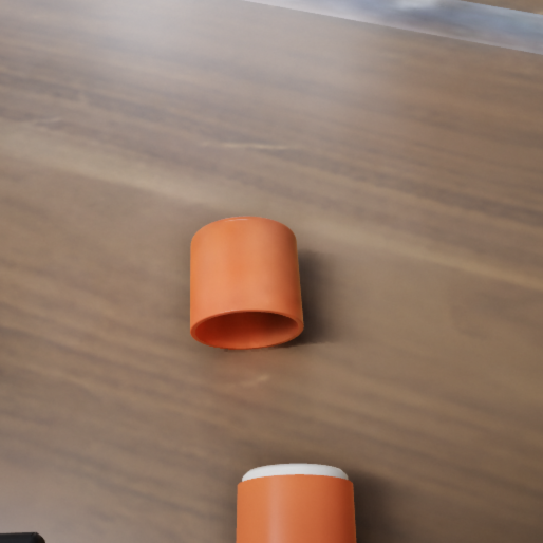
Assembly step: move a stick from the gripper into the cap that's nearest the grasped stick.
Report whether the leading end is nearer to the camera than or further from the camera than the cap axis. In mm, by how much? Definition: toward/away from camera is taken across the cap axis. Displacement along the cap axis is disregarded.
0.9 mm nearer
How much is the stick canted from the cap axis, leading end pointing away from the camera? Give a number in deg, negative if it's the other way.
+1
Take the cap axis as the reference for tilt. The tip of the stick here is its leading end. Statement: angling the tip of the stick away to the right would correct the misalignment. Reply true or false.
false
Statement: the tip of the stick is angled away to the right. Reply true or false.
true
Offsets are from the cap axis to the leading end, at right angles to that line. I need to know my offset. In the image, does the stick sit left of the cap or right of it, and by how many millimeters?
Right of it, 9.1 mm
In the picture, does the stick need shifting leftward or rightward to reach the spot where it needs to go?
It needs shifting leftward.
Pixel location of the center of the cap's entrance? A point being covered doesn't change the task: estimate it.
[247, 331]
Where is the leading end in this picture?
[294, 473]
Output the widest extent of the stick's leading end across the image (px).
105
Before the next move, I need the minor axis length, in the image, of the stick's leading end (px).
21
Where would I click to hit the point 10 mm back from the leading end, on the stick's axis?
[295, 523]
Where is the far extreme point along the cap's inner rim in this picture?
[249, 348]
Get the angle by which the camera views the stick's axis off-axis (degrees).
79
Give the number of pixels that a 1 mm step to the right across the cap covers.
4.2
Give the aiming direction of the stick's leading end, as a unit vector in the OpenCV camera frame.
[-0.01, -0.85, 0.52]
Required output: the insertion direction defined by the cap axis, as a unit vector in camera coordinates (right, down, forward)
[-0.06, -0.86, 0.50]
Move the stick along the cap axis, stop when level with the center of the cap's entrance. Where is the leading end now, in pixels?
[285, 327]
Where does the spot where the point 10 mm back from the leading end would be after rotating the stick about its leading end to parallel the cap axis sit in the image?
[298, 524]
